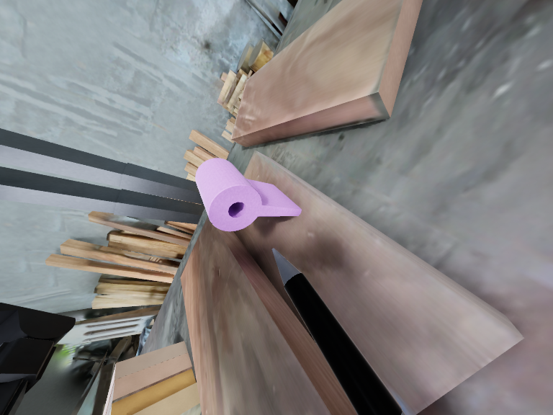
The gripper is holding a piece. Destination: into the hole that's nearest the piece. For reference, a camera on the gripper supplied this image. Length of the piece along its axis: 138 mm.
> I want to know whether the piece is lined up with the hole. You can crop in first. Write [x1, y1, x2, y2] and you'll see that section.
[200, 180, 370, 350]
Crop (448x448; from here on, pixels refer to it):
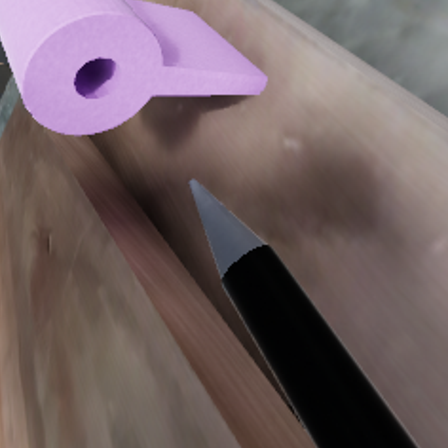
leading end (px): (192, 181)
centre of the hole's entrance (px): (98, 78)
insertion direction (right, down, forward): [-0.50, -0.52, 0.69]
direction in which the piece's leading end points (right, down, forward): [-0.49, -0.56, 0.66]
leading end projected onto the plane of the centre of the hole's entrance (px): (119, 76)
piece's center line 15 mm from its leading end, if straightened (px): (253, 270)
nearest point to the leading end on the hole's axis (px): (166, 188)

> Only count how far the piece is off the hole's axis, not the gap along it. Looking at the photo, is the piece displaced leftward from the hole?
No

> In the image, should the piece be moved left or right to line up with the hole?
Left

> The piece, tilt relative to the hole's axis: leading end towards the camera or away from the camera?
towards

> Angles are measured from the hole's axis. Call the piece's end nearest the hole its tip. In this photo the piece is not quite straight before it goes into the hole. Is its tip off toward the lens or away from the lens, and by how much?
Toward the lens, 3°

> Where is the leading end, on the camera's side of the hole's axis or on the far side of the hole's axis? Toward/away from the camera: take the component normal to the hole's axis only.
far side
